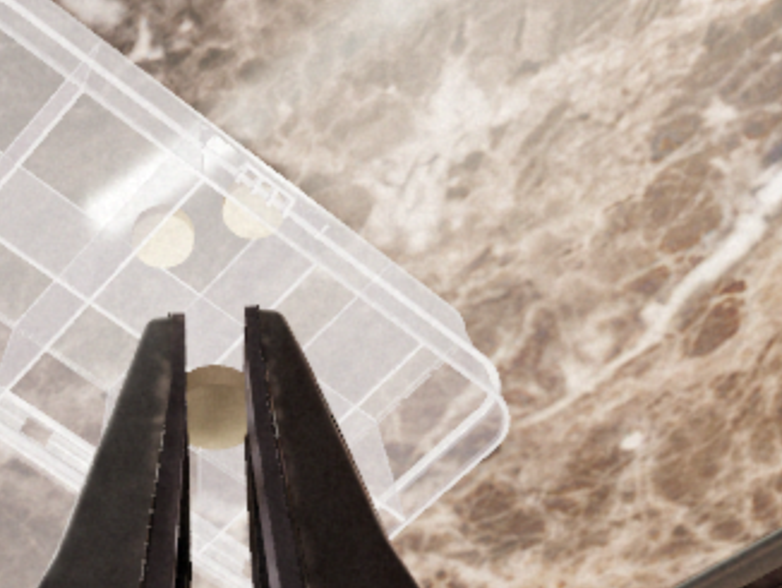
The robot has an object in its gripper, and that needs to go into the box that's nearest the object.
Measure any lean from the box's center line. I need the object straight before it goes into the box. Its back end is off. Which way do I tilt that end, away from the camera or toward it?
Toward the camera.
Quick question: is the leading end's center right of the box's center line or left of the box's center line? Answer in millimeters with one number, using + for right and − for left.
2
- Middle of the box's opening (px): (202, 282)
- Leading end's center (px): (214, 386)
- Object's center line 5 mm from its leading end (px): (215, 423)
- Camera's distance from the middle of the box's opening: 12.7 cm
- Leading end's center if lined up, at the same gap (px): (203, 387)
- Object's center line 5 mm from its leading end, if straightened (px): (215, 420)
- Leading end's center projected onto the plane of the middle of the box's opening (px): (211, 282)
